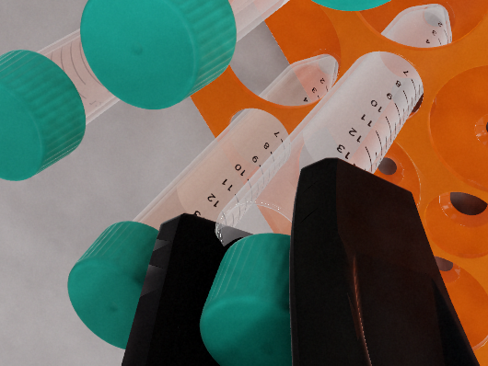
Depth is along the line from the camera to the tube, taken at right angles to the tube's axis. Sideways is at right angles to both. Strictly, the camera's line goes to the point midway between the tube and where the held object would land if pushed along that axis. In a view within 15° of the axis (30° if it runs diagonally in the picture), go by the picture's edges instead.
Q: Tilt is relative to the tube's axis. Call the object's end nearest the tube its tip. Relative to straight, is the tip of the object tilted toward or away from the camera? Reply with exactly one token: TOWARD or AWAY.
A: TOWARD

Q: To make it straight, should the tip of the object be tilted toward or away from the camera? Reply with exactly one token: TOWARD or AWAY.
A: AWAY

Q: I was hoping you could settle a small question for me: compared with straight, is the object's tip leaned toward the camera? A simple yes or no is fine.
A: Yes

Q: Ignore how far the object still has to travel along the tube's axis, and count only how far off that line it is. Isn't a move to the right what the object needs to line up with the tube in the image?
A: No

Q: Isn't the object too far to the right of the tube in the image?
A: Yes

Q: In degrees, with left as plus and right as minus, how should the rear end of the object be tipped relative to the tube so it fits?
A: +9°

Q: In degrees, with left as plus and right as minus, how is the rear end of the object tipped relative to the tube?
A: -9°

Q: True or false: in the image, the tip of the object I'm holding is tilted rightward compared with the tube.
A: False
